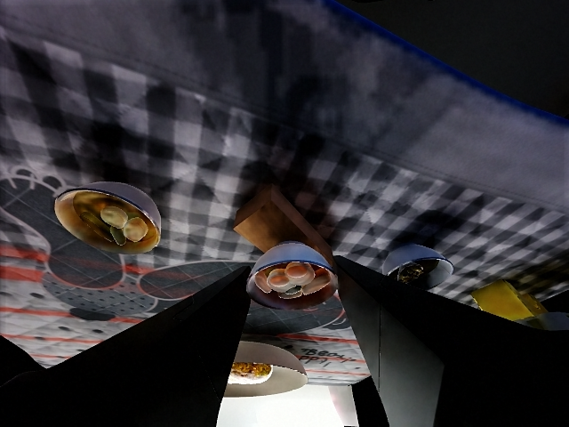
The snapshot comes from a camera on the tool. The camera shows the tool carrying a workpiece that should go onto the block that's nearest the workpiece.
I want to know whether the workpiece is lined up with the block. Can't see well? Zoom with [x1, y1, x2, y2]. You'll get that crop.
[180, 130, 390, 340]
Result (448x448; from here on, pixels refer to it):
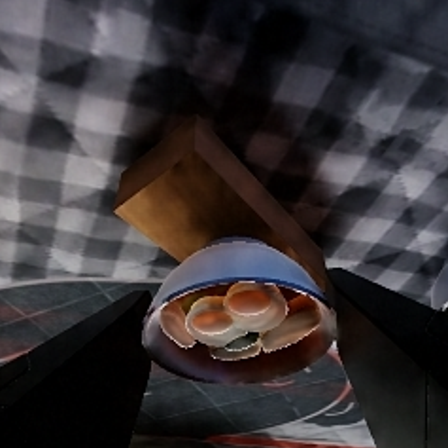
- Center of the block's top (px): [233, 254]
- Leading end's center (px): [234, 265]
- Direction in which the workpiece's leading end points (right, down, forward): [-0.03, -0.66, 0.75]
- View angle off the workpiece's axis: 52°
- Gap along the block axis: 6 mm
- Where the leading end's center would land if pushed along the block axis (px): [233, 246]
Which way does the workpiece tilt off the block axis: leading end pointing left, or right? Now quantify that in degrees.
Left, 1°
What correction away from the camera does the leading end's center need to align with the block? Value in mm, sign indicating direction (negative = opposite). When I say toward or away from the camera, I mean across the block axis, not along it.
+3
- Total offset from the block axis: 3 mm
